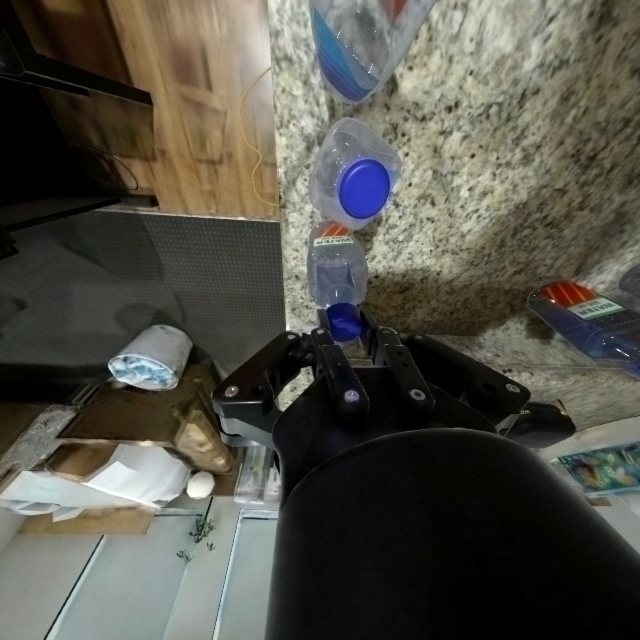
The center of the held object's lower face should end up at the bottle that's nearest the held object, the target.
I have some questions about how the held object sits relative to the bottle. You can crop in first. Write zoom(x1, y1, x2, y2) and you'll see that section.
zoom(290, 240, 390, 340)
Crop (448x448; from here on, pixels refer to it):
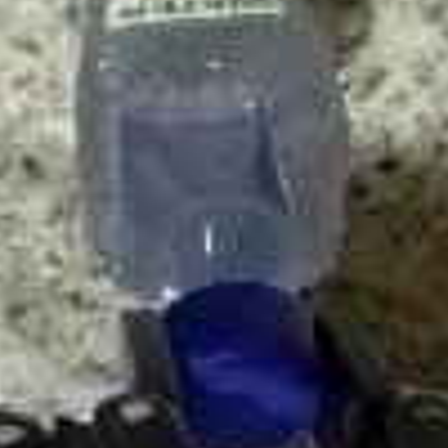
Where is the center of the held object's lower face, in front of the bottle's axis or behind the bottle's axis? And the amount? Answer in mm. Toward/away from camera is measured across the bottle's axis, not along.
0.0 mm
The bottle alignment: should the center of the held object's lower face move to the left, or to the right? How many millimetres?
2.1 mm right
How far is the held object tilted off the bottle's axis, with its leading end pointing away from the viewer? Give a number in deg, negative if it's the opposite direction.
-4
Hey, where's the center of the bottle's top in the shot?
(234, 303)
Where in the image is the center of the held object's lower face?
(229, 341)
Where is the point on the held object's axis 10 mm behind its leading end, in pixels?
(235, 378)
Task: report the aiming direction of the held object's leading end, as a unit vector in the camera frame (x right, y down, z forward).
[-0.04, -0.69, 0.72]
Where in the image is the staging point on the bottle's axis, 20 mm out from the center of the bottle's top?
(244, 368)
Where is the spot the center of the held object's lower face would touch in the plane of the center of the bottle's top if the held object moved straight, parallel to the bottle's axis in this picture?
(224, 304)
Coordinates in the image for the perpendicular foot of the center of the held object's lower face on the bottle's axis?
(240, 340)
